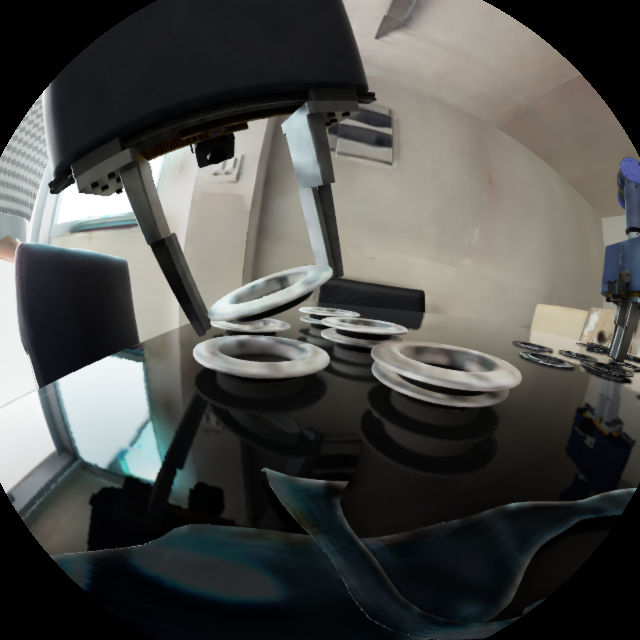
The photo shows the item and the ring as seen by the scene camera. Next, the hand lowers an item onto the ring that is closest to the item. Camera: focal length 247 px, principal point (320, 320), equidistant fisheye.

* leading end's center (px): (273, 301)
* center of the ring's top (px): (261, 347)
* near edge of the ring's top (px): (259, 369)
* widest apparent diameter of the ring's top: 132 px
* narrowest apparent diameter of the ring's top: 35 px
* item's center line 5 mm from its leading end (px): (270, 292)
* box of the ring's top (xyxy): [195, 333, 327, 369]
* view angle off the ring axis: 76 degrees
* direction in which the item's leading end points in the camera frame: [0.28, 0.88, 0.38]
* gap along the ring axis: 21.6 mm
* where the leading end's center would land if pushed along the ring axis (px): (270, 343)
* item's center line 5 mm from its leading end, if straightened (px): (274, 292)

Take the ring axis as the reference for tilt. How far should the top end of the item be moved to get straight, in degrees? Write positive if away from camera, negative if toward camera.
+12°

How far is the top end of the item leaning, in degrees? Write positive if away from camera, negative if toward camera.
-12°

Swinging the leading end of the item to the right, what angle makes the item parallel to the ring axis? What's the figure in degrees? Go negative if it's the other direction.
-24

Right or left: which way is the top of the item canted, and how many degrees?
Left, 24 degrees

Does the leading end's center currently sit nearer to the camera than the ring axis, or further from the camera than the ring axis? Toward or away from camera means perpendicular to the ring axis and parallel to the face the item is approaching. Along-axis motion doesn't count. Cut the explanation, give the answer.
further

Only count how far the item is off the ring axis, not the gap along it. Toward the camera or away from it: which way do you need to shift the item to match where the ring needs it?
Toward
